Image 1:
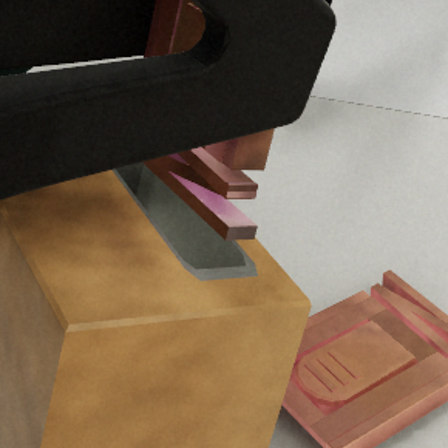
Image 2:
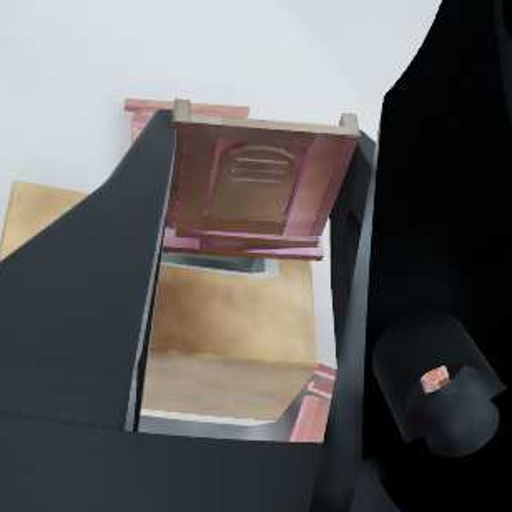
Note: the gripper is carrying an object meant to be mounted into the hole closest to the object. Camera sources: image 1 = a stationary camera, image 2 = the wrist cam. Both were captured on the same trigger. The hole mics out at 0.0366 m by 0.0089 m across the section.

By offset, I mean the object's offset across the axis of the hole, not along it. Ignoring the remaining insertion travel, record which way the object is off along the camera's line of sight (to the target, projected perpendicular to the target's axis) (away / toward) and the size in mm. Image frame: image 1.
Toward, 11.1 mm

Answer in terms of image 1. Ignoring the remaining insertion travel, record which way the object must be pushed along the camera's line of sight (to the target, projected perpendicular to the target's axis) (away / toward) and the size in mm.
Away, 11.1 mm

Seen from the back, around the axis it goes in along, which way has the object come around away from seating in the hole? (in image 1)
Counterclockwise

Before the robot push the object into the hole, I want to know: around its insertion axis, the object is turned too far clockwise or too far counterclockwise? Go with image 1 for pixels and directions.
Too far counterclockwise

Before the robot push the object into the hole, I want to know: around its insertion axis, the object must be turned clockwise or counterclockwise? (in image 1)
Clockwise

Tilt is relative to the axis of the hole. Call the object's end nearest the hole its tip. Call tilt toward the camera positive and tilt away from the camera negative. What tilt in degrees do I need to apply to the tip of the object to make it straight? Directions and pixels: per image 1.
-5°

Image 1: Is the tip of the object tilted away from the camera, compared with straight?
No

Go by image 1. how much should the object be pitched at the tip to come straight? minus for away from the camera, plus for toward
-5°
